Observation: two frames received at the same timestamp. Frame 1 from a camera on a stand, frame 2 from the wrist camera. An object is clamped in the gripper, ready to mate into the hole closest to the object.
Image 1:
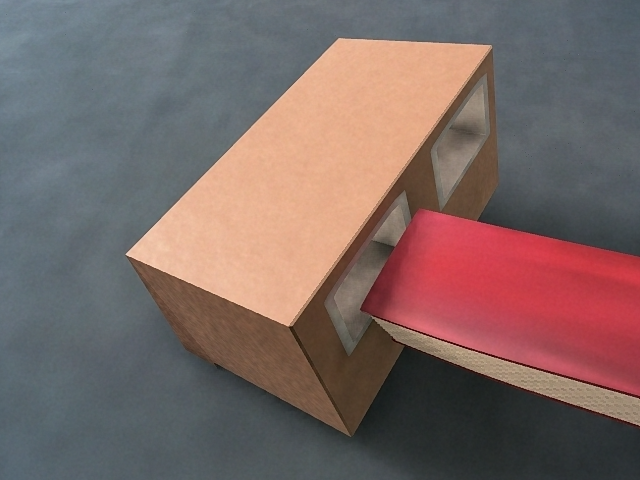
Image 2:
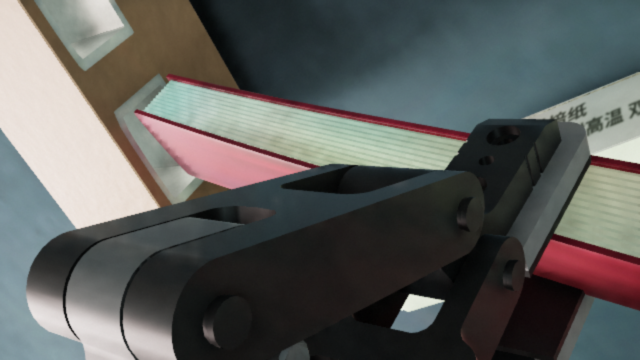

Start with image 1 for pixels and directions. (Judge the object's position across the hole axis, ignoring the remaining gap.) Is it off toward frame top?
Yes

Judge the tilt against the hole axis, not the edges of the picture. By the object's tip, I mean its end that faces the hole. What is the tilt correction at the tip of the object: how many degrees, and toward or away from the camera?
15° toward the camera

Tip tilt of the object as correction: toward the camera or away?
As correction, the tip should be tilted 15° toward the camera.

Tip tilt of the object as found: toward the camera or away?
As found, the tip is tilted 15° away from the camera.

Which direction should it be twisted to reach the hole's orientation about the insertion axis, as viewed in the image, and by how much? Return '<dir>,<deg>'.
clockwise,12

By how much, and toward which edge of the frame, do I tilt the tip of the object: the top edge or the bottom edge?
2° toward the top edge

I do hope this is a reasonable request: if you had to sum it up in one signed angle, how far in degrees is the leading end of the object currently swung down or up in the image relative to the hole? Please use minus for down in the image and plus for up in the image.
-2°

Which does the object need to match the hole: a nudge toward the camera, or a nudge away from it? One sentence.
It needs a nudge toward the camera.

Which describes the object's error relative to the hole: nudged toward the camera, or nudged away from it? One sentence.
It's nudged away from the camera.
